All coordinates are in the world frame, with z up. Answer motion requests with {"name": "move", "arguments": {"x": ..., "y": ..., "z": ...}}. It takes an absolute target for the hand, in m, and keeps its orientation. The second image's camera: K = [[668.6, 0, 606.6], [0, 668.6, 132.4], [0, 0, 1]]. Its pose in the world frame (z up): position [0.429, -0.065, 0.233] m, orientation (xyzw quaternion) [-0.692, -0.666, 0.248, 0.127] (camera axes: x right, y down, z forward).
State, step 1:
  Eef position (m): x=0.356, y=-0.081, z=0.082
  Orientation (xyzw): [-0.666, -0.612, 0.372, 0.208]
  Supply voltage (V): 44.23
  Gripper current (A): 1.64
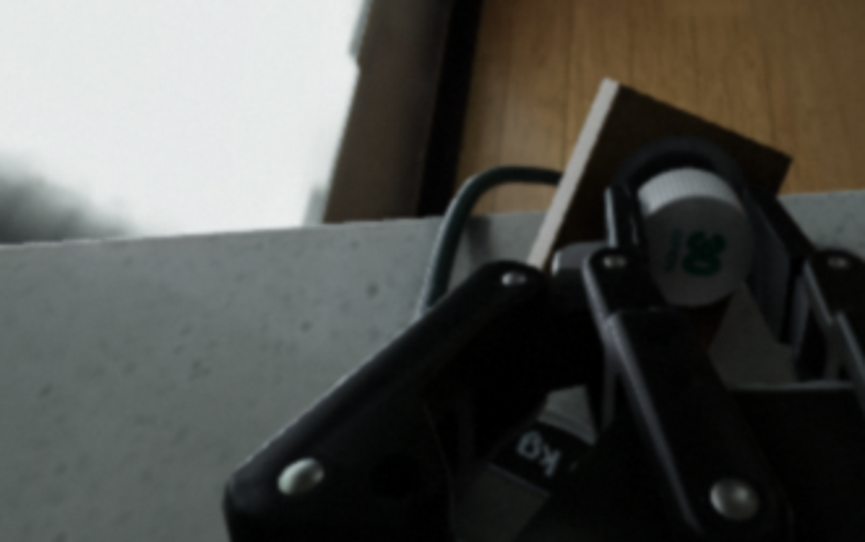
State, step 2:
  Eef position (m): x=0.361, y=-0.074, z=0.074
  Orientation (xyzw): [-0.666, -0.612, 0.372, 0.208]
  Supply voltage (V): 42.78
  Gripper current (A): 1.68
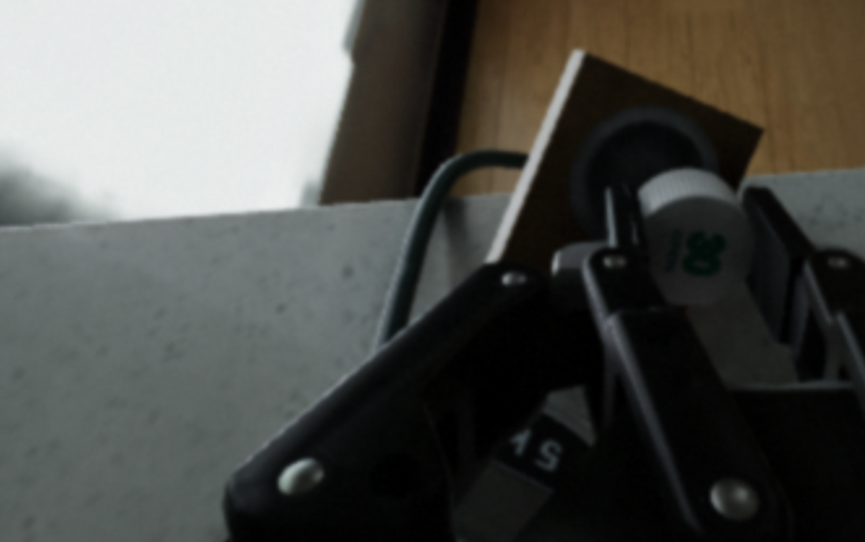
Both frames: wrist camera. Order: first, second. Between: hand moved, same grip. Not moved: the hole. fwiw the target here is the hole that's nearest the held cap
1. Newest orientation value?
[-0.666, -0.612, 0.372, 0.208]
